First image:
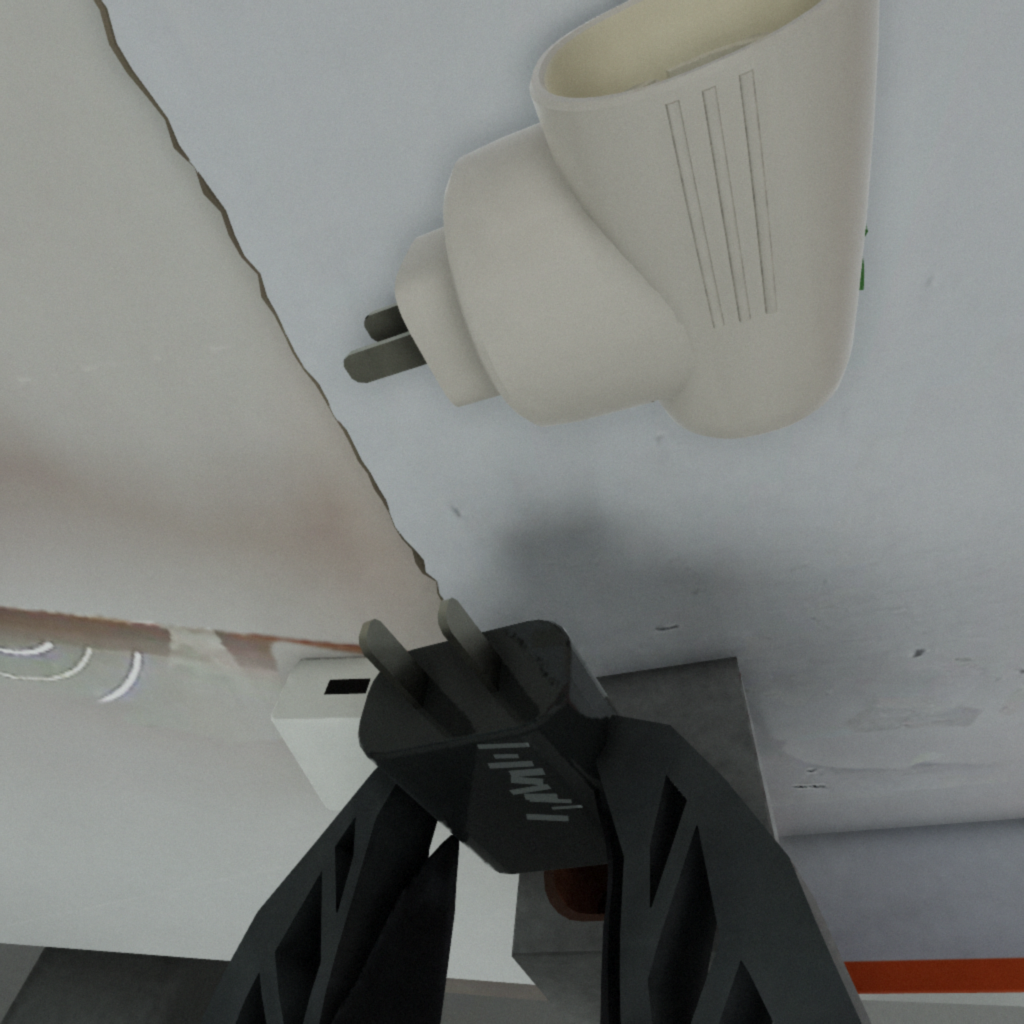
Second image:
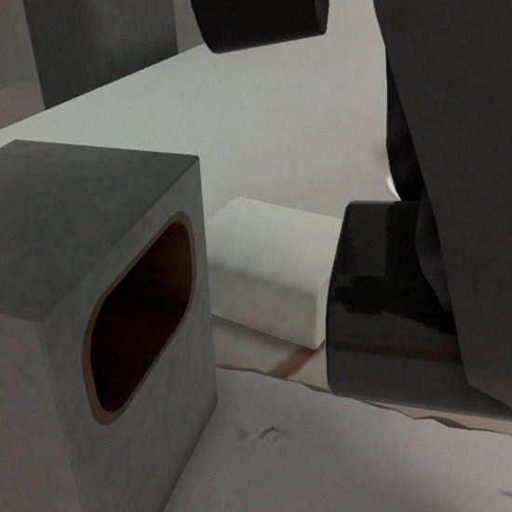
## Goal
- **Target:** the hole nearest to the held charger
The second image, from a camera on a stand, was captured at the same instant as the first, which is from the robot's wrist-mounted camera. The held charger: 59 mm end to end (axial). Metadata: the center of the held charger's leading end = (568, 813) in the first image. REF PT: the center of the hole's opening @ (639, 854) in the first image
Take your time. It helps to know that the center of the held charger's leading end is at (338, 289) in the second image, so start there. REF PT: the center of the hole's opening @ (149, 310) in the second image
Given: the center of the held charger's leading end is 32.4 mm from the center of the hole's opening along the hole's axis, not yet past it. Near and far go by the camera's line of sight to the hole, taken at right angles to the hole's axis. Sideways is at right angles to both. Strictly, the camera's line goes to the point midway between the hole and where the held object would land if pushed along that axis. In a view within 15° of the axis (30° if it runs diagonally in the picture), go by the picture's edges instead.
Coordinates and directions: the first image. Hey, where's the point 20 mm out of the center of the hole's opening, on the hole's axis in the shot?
(616, 806)
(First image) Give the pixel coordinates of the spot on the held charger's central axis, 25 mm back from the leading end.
(510, 745)
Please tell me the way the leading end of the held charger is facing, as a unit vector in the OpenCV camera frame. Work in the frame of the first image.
[0.43, 0.71, 0.56]
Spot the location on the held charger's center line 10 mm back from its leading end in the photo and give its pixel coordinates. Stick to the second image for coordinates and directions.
(406, 294)
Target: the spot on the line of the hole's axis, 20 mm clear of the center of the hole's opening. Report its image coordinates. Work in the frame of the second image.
(254, 333)
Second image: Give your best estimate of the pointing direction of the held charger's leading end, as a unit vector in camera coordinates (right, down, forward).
[-0.91, -0.03, 0.41]
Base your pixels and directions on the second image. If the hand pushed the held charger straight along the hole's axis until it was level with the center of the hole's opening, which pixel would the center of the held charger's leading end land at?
(158, 257)
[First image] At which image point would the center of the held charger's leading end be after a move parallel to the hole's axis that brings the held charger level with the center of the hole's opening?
(613, 893)
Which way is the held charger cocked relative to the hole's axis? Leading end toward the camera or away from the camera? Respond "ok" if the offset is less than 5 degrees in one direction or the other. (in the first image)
ok
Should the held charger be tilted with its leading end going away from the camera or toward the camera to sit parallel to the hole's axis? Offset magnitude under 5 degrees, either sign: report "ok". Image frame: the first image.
ok
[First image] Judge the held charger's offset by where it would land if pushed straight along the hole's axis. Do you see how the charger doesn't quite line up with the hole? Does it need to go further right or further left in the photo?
It needs to go further right.
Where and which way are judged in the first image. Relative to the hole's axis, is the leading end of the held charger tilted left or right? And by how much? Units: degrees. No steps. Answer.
6 degrees right
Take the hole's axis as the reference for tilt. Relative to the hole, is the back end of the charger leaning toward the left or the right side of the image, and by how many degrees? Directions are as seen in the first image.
Toward the left side, 6 degrees
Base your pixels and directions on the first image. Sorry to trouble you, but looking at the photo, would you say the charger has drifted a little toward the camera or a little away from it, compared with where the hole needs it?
toward
